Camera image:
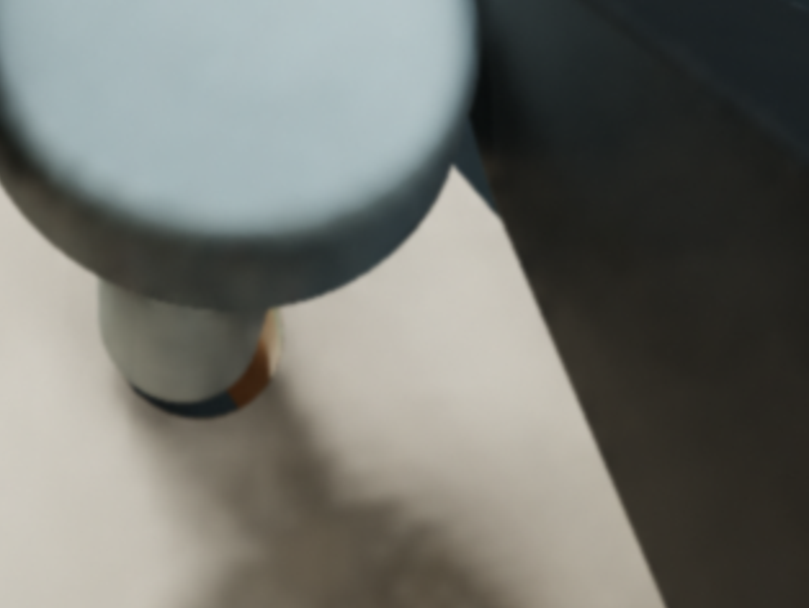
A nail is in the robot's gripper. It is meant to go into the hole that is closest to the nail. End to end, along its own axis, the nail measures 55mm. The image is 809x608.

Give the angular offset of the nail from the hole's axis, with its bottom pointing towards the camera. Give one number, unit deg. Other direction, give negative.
1
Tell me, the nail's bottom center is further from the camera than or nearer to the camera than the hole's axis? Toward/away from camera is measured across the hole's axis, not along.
Nearer
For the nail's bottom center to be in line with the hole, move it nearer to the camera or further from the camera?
Further
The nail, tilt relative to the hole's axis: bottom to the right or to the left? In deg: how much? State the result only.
0°
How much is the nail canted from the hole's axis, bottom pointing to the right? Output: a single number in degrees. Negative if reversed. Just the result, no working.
0
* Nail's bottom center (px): (178, 318)
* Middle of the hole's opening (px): (194, 323)
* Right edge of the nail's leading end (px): (259, 336)
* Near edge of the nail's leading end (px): (165, 402)
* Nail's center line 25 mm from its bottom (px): (194, 191)
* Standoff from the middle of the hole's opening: 5.3 mm
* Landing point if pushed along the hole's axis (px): (175, 339)
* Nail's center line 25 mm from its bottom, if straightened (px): (196, 198)
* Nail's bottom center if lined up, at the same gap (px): (197, 301)
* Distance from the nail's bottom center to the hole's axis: 2.3 mm
